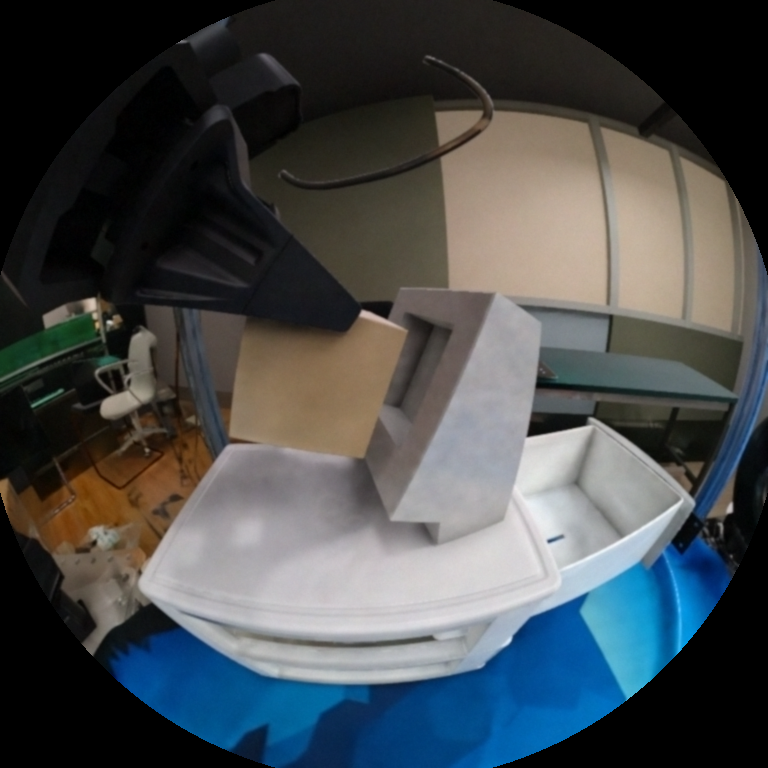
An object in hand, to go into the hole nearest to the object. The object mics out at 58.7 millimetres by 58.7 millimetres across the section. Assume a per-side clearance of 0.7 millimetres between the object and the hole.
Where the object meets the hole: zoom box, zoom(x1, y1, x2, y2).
zoom(170, 200, 550, 580)
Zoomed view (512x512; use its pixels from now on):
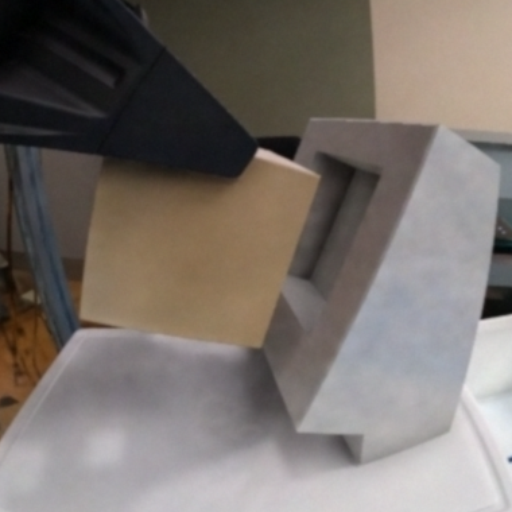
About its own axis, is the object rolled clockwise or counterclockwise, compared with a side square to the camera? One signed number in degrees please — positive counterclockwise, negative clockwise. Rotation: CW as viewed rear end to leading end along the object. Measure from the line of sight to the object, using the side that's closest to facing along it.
-15.6
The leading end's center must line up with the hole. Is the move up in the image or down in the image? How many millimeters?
Up, 8.2 mm
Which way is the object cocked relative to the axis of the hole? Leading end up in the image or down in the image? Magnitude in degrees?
Up, 4.0°
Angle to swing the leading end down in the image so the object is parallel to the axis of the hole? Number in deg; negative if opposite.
4.0
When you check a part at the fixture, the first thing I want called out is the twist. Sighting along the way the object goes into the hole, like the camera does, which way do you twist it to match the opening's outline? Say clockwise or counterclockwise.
counterclockwise
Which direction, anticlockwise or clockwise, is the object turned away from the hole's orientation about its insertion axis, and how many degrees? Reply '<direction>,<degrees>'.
clockwise,1.5
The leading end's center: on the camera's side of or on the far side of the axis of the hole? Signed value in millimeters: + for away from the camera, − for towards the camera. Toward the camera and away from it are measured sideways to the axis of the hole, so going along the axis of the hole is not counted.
1.6
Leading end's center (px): (266, 237)
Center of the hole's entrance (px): (314, 230)
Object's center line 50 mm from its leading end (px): (131, 206)
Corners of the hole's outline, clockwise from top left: (316, 150), (384, 167), (309, 338), (268, 270)
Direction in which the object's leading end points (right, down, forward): [0.91, 0.20, 0.37]
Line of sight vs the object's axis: 71.9°
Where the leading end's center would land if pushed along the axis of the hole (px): (305, 249)
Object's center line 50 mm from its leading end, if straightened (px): (134, 196)
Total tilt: 4.0°
